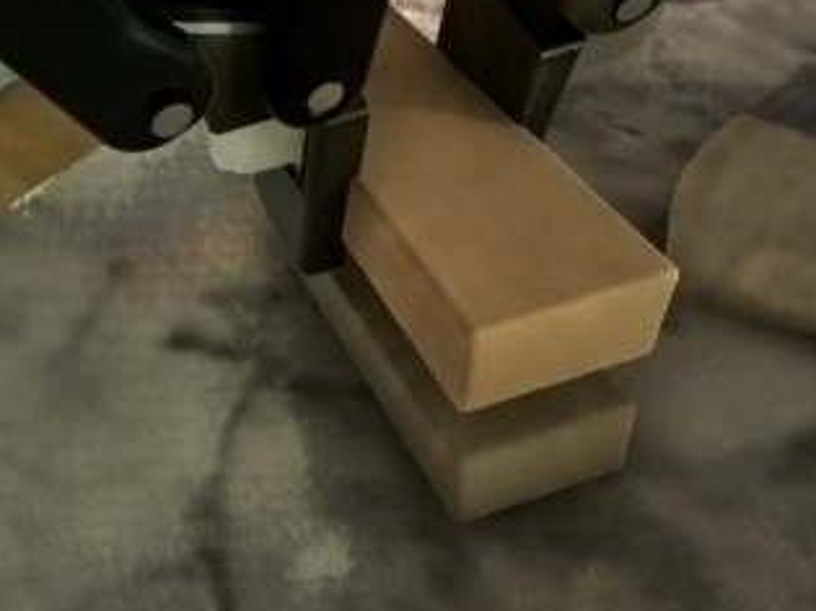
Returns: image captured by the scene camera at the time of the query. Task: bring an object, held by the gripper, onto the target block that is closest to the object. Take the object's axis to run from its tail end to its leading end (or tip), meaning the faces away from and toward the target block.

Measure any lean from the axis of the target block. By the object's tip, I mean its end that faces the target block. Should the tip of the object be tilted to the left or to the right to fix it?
The tip should be tilted to the right.
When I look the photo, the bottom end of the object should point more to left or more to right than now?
right
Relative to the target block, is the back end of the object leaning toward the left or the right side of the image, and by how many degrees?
Toward the right side, 3 degrees
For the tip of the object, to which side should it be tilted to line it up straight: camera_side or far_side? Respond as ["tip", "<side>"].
["tip", "camera_side"]
